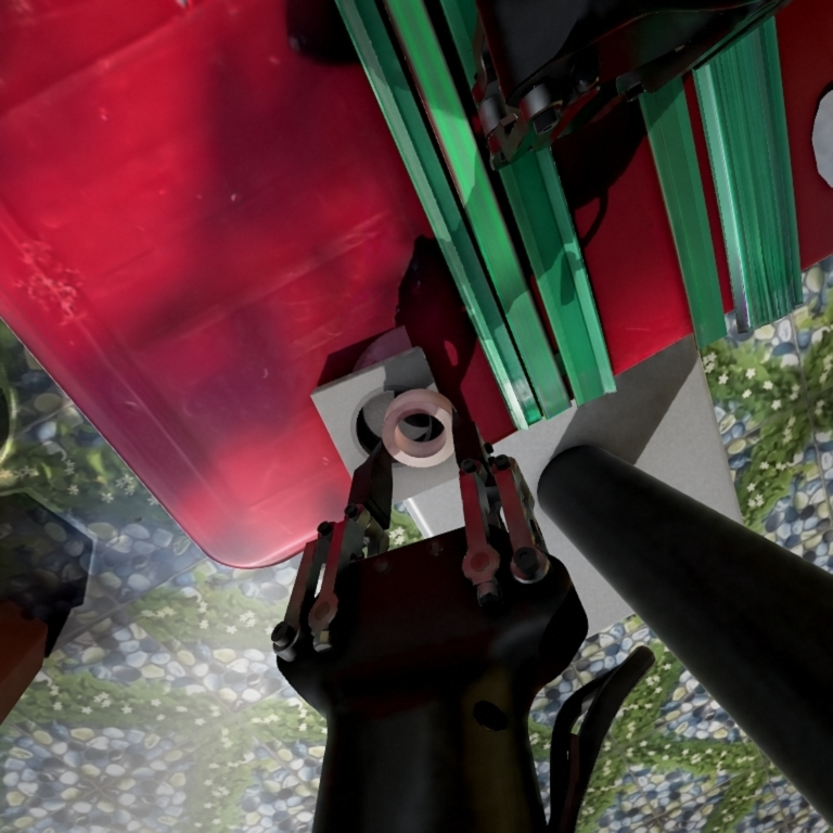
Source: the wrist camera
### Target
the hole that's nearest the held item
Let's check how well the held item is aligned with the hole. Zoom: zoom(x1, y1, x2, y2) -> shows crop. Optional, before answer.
zoom(320, 350, 530, 560)
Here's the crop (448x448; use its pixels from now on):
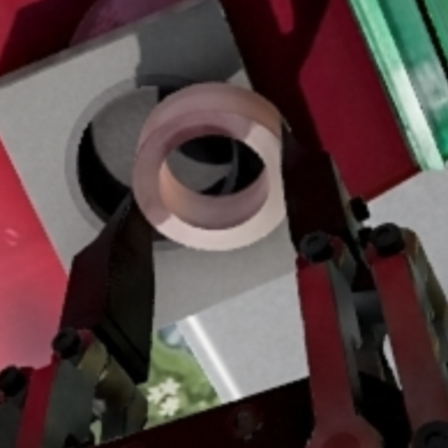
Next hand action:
Swing the held item's back end 13° right and 10° closer to the camera, pivoting on its leading end. Shift the held item 16.1 mm left. Then guide it straight in.
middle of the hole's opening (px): (158, 165)
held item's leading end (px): (215, 152)
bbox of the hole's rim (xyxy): [76, 85, 237, 241]
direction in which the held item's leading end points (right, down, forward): [0.03, -0.48, 0.88]
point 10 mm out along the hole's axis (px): (160, 175)
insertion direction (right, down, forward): [-0.13, -0.26, 0.96]
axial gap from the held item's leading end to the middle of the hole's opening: 6.8 mm
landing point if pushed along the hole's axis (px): (212, 145)
